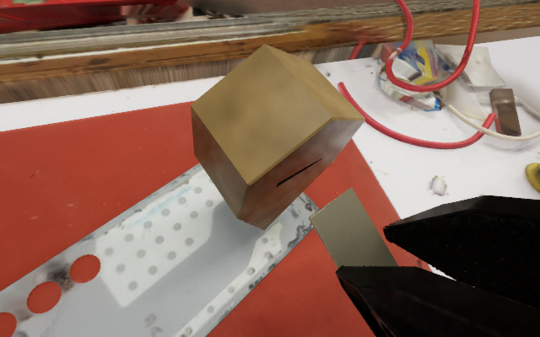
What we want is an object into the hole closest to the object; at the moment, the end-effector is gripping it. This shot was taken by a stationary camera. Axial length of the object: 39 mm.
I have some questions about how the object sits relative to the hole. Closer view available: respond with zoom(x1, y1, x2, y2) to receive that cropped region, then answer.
zoom(250, 130, 420, 300)
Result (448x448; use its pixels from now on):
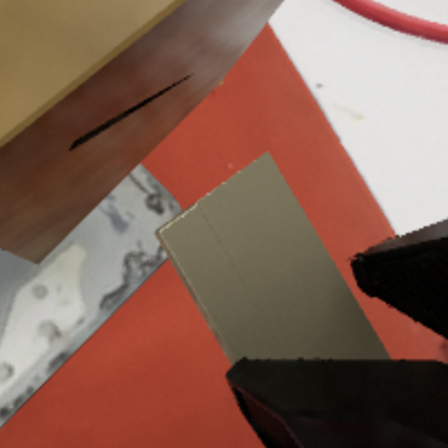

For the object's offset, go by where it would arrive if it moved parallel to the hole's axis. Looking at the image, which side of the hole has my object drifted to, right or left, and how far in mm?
Right, 1.2 mm

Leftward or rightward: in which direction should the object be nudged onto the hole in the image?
Leftward

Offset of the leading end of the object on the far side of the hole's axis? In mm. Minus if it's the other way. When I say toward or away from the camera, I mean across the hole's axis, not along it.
-1.2

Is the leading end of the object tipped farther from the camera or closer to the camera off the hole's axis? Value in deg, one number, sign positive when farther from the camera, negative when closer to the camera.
-14

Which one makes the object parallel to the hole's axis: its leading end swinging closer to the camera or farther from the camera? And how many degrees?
farther, 14 deg

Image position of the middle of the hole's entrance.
x=135, y=108

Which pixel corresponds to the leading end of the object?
x=214, y=189

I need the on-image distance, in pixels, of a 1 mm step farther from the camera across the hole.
1.7

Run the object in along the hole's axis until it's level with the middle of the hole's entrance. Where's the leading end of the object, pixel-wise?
x=141, y=100

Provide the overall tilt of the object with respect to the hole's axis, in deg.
17 deg
